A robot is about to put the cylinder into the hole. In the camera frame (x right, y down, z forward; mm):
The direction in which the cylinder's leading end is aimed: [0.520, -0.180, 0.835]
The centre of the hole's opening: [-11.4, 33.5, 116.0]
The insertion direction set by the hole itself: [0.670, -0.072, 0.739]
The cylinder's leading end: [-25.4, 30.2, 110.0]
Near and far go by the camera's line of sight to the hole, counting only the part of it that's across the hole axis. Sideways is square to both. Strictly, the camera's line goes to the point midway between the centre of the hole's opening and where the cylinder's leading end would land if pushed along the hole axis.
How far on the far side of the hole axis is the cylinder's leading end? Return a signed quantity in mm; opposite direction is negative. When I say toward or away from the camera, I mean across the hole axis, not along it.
4
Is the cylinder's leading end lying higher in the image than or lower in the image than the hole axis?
Higher
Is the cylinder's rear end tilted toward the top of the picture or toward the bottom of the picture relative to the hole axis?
Down
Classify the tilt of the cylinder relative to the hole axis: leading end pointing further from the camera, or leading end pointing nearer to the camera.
Further
